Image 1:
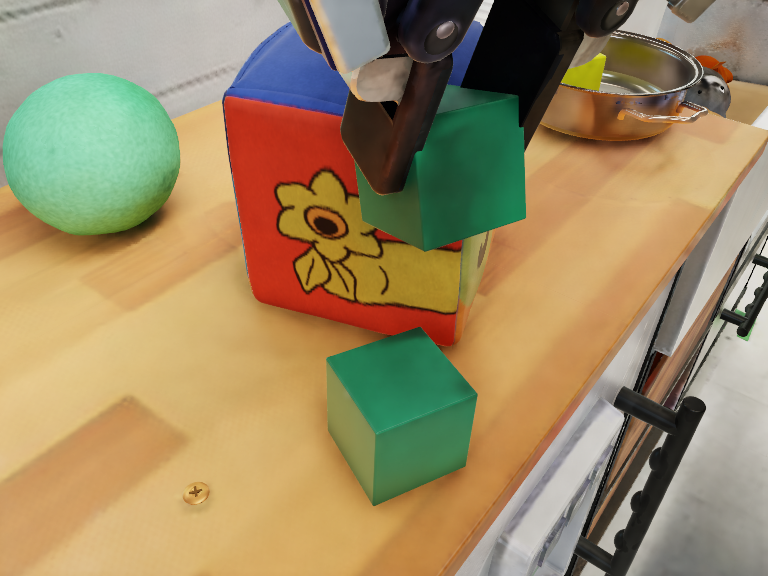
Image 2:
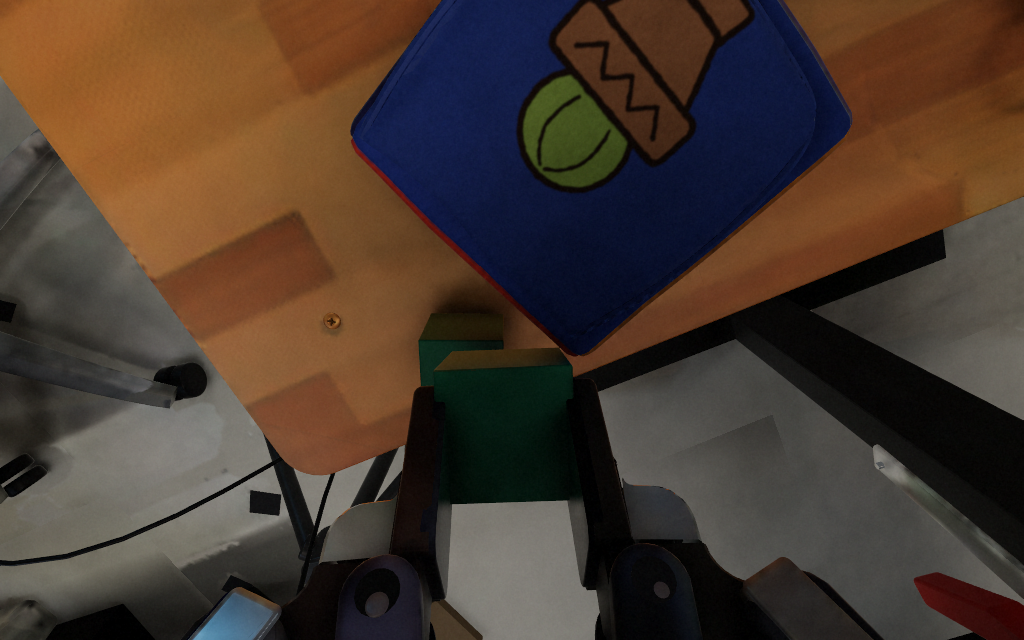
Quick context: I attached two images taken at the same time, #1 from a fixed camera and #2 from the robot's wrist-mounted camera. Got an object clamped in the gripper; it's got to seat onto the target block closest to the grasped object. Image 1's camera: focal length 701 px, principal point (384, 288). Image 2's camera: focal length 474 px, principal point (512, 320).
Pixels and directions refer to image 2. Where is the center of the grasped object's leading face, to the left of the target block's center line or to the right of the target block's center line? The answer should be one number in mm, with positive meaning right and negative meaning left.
14.7
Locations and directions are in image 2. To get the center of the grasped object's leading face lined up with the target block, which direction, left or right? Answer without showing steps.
Left
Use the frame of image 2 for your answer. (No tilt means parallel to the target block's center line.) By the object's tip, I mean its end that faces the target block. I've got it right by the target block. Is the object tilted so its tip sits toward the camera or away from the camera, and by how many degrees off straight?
Tip away from the camera, 15°
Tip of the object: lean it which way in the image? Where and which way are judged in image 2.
Left
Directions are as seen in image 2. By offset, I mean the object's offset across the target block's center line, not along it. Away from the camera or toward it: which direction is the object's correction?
Away from the camera.
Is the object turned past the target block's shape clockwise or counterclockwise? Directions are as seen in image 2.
counterclockwise
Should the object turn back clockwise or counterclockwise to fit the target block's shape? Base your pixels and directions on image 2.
clockwise
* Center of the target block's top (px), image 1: (400, 374)
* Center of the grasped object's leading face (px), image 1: (441, 220)
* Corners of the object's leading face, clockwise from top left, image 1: (361, 221), (455, 194), (527, 219), (424, 253)
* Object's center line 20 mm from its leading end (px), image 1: (435, 139)
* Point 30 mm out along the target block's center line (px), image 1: (406, 282)
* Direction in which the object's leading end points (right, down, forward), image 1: [0.11, 0.90, 0.42]
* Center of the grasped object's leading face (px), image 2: (507, 402)
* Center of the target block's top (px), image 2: (461, 378)
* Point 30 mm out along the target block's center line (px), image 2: (452, 425)
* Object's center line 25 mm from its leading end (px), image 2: (506, 430)
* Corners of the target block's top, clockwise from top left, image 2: (417, 339), (504, 340), (503, 415), (421, 415)
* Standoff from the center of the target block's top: 36.3 mm
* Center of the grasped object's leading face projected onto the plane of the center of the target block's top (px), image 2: (507, 349)
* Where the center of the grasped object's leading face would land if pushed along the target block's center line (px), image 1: (430, 331)
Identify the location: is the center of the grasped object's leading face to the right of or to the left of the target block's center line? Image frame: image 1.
Right
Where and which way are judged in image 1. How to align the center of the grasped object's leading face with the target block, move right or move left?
Left
